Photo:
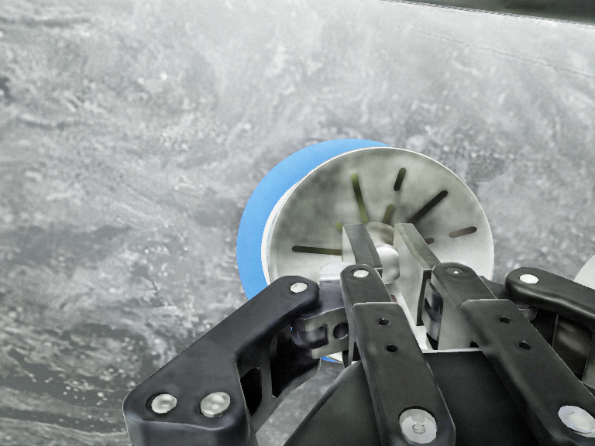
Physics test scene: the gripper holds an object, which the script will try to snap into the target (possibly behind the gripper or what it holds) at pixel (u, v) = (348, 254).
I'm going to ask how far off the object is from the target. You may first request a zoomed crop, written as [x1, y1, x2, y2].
[110, 90, 460, 440]
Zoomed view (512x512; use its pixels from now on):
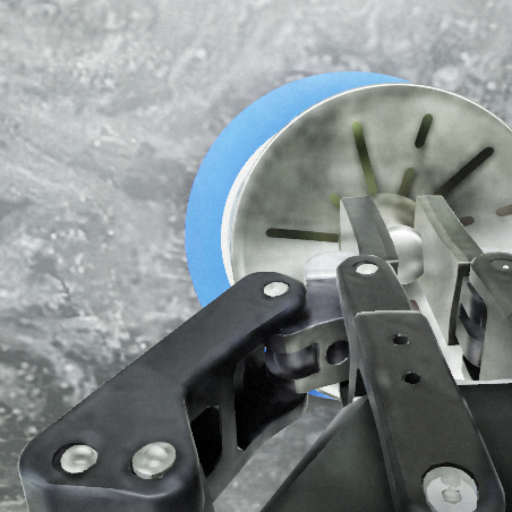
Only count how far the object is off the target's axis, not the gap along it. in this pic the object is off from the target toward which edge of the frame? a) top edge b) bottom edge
a
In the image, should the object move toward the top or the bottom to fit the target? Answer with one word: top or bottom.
bottom
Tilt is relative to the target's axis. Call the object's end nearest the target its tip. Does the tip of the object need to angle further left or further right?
Further right
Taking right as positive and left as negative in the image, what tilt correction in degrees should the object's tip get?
5°
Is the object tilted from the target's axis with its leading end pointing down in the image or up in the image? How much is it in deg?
4 degrees down
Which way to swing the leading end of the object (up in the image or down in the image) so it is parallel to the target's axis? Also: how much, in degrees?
4 degrees up
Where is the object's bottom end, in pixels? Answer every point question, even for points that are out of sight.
(384, 240)
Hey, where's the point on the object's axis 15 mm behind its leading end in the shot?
(393, 247)
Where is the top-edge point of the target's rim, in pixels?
(350, 117)
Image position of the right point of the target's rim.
(474, 244)
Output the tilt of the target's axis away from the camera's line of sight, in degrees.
11
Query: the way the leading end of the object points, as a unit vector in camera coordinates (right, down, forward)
[0.02, -0.06, 1.00]
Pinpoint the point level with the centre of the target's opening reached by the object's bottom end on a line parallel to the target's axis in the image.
(381, 229)
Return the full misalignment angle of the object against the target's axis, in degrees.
6
